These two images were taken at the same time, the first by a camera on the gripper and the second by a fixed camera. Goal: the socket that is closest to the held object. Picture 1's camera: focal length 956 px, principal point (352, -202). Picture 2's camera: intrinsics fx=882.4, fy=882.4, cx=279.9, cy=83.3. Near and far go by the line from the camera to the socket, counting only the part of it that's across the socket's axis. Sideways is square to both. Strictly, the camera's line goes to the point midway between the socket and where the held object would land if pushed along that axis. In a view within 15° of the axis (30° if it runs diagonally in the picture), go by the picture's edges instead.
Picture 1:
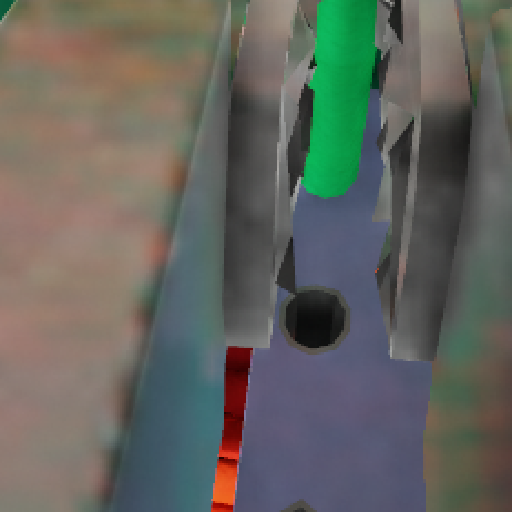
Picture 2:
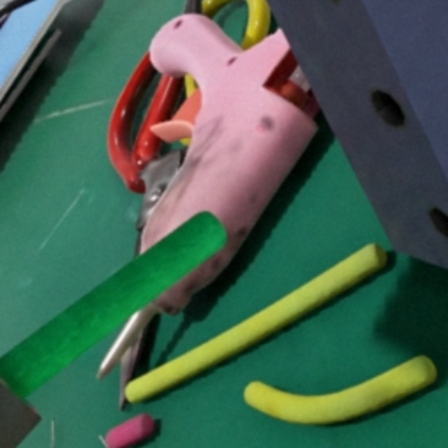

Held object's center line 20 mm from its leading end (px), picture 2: (105, 308)
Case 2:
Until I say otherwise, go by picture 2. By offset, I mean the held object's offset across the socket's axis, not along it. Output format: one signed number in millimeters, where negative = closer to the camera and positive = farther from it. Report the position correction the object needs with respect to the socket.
1.1
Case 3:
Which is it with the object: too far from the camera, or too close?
Too close to the camera, 1.1 mm.
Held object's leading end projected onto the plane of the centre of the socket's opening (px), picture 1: (312, 335)
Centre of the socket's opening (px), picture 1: (315, 317)
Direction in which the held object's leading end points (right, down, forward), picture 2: [0.75, -0.53, 0.41]
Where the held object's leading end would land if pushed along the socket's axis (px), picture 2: (383, 97)
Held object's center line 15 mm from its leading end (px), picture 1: (333, 84)
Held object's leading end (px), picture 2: (218, 223)
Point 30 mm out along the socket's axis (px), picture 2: (247, 216)
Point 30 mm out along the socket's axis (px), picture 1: (327, 181)
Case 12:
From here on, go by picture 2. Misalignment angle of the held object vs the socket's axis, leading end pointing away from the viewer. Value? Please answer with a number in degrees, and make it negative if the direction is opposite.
1
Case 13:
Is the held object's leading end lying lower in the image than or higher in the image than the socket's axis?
Higher
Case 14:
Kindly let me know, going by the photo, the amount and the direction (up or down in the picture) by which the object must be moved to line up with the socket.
Down, 1.9 mm
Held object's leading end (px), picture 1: (326, 176)
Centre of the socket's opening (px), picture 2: (387, 108)
